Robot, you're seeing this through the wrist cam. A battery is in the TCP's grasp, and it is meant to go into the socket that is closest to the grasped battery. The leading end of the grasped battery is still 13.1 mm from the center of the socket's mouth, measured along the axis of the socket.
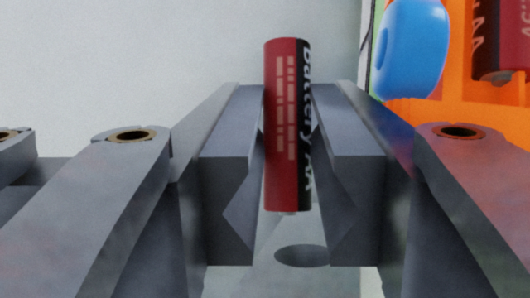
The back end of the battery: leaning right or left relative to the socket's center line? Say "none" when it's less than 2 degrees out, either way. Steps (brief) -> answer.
Leading end at x=287, y=214
50 mm back along its center line: x=286, y=44
If it were straight, that would be at x=284, y=35
The difference has a component of 1.3 px right
At about 3.52 px/mm, that's 1.3 / 3.52 = 0.4 mm
Its back end leans asin(0.4 / 50) = 0° that way
Final answer: none

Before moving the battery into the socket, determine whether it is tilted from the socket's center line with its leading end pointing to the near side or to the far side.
Near side

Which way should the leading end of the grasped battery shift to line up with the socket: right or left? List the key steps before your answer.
Leading end at x=287, y=214, socket at x=305, y=254
Gap along the axis ≈ 13.1 mm
Pushed straight in, it lands at x=288, y=259
Its miss has a component of 17.1 px left
Scale that way ≈ 3.43 px/mm
Offset = 17.1 / 3.43 = 5.0 mm
Final answer: Right

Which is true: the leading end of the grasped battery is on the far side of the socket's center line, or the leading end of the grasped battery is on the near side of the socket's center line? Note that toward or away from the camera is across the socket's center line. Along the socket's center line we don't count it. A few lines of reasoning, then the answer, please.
Leading end at x=287, y=214, socket at x=305, y=254
Gap along the axis ≈ 13.1 mm
Pushed straight in, it lands at x=288, y=259
Its miss has a component of 4.2 px to the near side
Scale that way ≈ 1.28 px/mm
Offset = 4.2 / 1.28 = 3.3 mm
Final answer: Near side

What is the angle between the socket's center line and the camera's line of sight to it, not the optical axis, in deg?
69 degrees

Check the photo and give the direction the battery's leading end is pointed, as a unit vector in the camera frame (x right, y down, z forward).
[0.00, 1.00, -0.09]
